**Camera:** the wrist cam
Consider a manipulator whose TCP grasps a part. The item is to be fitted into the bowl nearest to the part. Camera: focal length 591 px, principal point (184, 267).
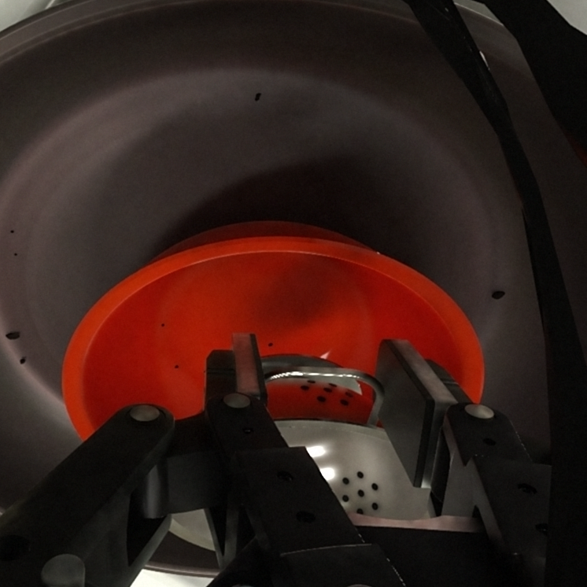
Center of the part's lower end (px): (285, 399)
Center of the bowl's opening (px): (266, 406)
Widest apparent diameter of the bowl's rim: 398 px
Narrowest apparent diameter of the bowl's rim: 263 px
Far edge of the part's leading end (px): (287, 438)
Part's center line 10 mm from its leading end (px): (286, 422)
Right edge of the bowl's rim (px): (470, 395)
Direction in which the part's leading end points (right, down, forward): [0.05, -0.69, 0.72]
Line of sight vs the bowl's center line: 50.5 degrees
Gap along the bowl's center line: 3.4 mm
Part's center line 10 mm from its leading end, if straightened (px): (287, 421)
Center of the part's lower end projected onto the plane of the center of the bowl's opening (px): (284, 392)

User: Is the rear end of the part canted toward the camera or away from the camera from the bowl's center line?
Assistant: Away

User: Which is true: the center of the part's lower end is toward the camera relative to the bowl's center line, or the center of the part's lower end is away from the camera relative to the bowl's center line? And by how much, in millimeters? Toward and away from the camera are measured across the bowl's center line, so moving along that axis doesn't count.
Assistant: 7.8 mm toward

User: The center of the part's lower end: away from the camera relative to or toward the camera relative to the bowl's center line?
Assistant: Toward

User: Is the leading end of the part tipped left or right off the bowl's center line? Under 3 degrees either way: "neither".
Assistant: neither

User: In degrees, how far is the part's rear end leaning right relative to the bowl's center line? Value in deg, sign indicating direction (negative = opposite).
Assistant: -1.0

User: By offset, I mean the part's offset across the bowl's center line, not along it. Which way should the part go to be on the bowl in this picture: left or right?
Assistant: left
